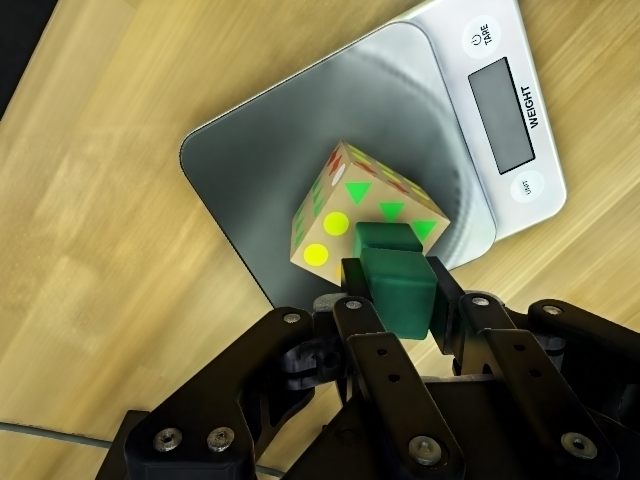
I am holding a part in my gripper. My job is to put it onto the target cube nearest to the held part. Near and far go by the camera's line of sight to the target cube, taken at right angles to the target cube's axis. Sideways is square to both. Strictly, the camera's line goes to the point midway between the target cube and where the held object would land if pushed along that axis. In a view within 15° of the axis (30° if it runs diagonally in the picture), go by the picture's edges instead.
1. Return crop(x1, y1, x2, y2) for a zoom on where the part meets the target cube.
crop(310, 210, 440, 340)
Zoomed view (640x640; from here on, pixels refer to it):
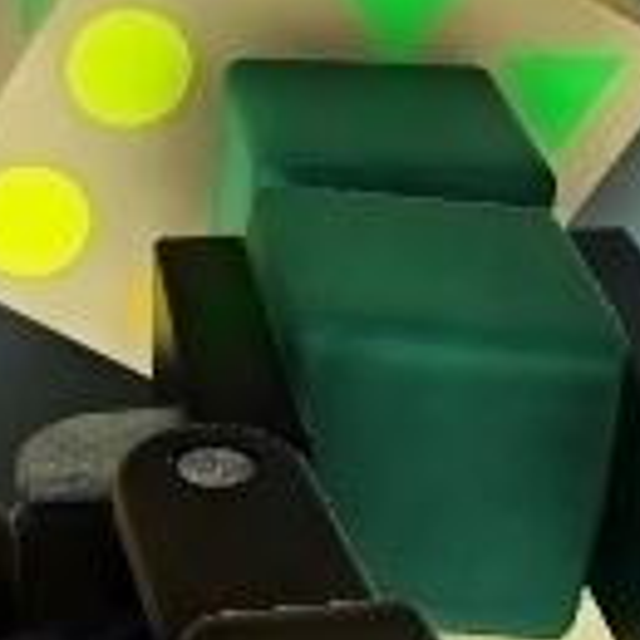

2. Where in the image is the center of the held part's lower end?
[378, 326]

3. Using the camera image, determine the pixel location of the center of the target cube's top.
[394, 306]

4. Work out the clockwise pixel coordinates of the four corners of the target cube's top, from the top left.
[260, 166], [563, 176], [518, 437], [233, 429]

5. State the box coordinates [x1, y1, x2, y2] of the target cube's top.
[233, 166, 563, 437]

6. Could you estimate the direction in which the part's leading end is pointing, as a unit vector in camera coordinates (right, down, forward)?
[-0.03, -0.40, 0.91]

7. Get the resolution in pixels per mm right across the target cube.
11.8

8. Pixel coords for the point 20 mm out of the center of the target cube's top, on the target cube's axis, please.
[443, 432]

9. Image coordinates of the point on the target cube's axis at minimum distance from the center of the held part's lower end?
[400, 322]

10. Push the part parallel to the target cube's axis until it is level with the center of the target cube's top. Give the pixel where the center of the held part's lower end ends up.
[371, 309]

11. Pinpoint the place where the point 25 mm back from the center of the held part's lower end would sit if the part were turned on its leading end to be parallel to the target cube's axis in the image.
[440, 494]

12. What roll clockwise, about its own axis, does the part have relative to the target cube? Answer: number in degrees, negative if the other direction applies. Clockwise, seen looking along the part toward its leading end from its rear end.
+4

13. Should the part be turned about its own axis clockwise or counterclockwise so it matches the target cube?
counterclockwise

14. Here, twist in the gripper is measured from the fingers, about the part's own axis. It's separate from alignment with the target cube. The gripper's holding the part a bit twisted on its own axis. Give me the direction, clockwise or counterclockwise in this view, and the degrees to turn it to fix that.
Counterclockwise, 7°

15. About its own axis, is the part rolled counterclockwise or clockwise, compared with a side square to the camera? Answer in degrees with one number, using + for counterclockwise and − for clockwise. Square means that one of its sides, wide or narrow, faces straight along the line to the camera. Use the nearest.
-28

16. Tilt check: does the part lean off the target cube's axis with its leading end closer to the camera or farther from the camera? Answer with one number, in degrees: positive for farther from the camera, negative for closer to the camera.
0
